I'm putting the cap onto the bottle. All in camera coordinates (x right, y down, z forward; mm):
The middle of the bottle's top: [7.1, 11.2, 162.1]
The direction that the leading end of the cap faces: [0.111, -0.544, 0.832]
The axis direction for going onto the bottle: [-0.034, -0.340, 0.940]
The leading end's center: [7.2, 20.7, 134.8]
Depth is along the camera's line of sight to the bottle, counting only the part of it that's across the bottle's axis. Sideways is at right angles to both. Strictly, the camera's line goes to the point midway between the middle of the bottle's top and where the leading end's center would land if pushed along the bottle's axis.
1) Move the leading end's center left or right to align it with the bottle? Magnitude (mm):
right, 0.8 mm

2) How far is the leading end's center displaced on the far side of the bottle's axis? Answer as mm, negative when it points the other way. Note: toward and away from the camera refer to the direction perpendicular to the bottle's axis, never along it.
-0.4

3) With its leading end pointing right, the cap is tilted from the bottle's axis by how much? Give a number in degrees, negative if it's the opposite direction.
10

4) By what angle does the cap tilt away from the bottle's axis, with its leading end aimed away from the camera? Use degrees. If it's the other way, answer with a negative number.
-12
